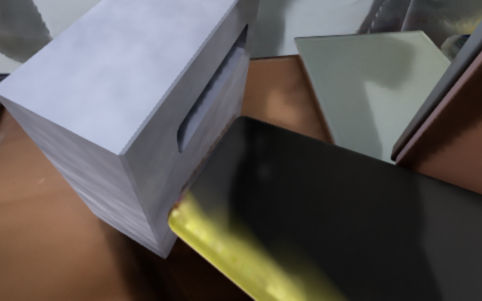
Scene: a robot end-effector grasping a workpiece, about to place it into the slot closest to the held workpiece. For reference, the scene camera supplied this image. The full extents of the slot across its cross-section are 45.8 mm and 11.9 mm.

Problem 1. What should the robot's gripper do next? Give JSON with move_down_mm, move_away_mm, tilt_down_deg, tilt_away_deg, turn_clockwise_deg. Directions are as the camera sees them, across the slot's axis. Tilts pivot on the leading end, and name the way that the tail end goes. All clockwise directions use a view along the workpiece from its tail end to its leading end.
{"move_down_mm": -22.4, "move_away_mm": -0.1, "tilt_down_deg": -2, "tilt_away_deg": 9, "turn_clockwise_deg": 0}
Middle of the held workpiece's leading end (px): (204, 164)
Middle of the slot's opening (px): (217, 82)
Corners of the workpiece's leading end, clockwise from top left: (236, 111), (236, 125), (166, 226), (161, 216)
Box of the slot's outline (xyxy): [176, 20, 249, 157]
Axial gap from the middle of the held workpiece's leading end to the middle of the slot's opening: 5.2 mm
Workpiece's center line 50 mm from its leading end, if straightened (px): (418, 263)
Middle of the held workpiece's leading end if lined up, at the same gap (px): (234, 88)
